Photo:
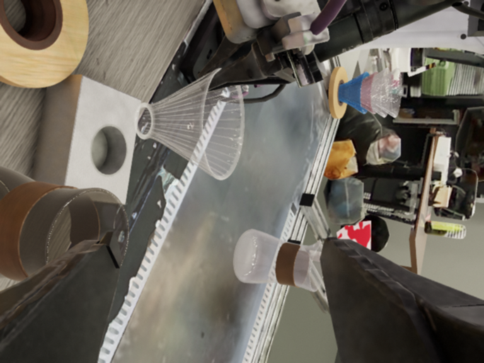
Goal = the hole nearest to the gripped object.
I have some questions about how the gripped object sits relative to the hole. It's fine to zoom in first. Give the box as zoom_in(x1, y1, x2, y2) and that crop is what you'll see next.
zoom_in(40, 40, 270, 270)
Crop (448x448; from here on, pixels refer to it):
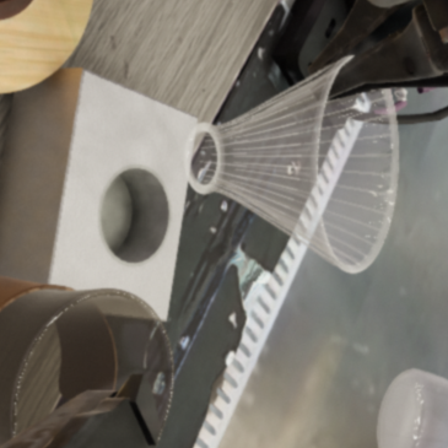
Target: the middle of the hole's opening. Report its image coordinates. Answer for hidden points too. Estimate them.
(136, 215)
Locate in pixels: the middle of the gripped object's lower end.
(202, 158)
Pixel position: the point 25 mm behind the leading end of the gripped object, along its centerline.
(249, 159)
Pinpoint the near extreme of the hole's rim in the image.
(100, 215)
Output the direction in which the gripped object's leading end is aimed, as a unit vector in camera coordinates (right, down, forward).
[-0.94, -0.07, 0.33]
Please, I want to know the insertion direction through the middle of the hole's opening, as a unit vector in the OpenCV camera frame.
[-0.88, -0.09, 0.46]
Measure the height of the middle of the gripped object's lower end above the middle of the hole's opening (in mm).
30.5 mm
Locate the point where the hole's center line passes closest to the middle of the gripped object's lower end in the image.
(185, 220)
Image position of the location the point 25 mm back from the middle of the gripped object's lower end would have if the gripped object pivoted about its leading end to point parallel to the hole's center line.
(245, 160)
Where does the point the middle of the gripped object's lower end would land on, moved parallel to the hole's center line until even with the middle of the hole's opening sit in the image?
(153, 156)
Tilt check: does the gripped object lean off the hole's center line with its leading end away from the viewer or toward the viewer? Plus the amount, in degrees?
toward, 8°
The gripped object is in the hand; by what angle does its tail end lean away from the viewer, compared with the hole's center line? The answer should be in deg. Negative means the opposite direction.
8
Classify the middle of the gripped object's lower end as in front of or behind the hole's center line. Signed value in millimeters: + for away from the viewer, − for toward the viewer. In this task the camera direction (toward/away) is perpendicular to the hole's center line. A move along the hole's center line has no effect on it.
9.6
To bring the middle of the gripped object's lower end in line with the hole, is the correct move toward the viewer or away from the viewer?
toward
